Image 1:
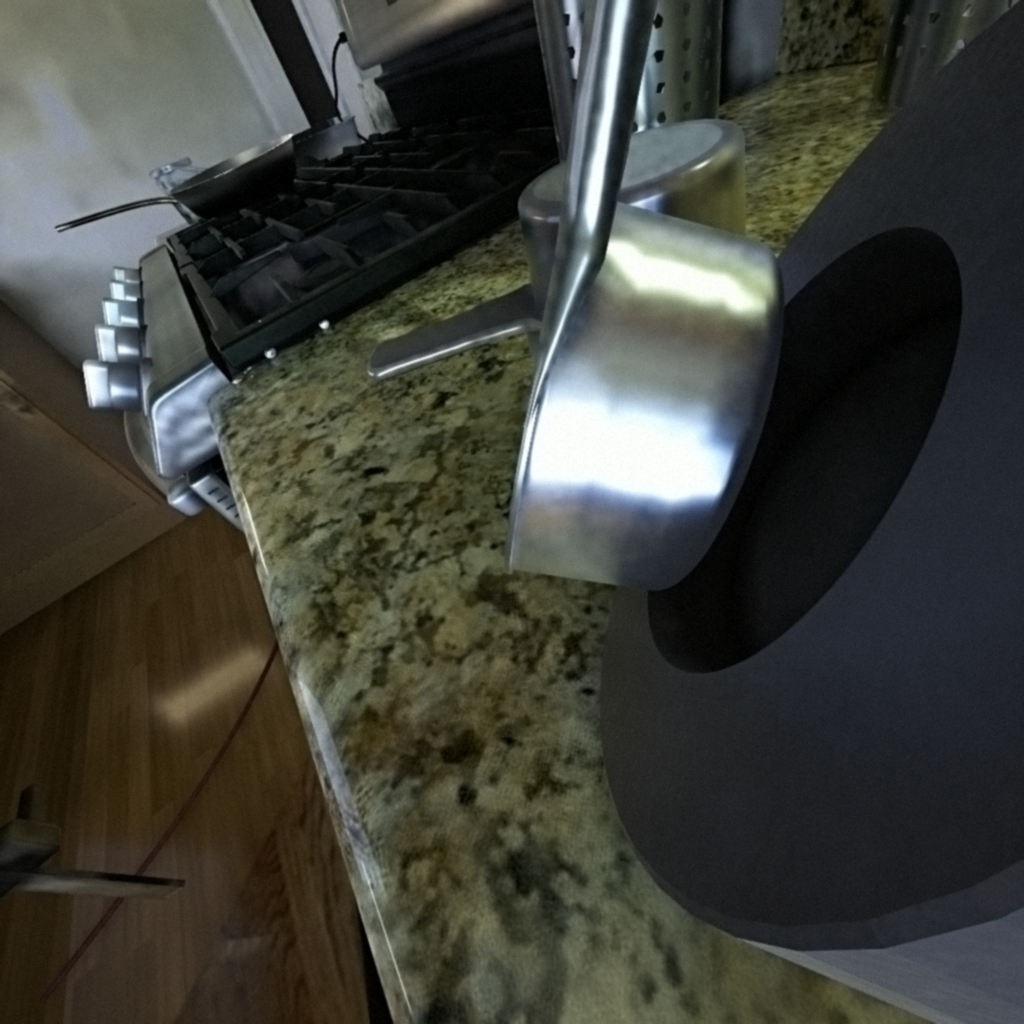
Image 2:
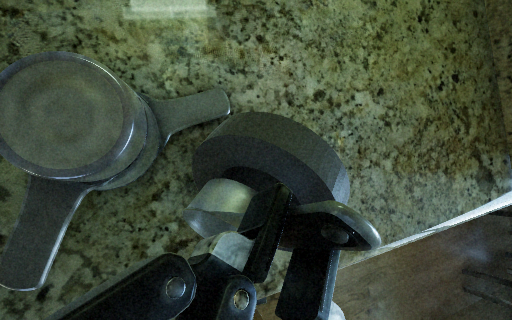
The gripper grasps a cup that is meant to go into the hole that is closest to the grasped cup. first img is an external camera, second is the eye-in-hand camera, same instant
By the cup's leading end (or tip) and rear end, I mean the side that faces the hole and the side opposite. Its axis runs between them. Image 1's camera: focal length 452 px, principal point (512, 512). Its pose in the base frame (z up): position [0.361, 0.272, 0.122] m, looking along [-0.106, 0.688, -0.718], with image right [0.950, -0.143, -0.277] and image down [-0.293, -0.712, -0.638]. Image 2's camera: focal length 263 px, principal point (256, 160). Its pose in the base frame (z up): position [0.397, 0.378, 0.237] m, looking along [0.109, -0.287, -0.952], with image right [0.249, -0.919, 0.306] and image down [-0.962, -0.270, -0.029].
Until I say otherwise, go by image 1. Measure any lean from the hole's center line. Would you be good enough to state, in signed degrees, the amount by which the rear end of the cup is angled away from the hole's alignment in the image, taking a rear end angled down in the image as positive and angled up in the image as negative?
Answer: +9°
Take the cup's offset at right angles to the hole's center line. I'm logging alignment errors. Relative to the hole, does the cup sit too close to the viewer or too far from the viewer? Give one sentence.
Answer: It sits too far from the viewer.
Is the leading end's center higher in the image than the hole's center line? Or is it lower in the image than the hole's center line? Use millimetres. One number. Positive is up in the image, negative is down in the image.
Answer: 2.1
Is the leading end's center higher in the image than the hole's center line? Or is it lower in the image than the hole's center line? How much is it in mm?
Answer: 2.1 mm higher
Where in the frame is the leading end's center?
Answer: (697, 431)
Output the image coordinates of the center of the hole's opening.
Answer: (744, 464)
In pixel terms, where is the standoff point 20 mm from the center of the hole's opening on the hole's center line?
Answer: (618, 415)
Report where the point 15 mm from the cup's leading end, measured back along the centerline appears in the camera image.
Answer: (607, 413)
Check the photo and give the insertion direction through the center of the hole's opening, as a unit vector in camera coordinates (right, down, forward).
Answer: [0.93, 0.37, -0.03]
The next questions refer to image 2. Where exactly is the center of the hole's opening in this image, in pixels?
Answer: (258, 202)
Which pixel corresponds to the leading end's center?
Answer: (243, 202)
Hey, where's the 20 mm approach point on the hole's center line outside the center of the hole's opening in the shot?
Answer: (244, 225)
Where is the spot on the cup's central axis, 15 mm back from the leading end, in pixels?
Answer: (232, 222)
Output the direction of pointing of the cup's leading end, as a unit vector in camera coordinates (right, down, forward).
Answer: [0.42, -0.73, 0.53]
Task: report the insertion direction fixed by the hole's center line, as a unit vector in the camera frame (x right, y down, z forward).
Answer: [0.44, -0.62, 0.65]
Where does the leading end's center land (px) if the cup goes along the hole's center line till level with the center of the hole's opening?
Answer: (247, 196)
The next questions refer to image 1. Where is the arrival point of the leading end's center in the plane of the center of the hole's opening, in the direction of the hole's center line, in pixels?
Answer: (733, 445)
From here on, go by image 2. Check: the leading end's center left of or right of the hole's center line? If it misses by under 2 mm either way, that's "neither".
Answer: Left
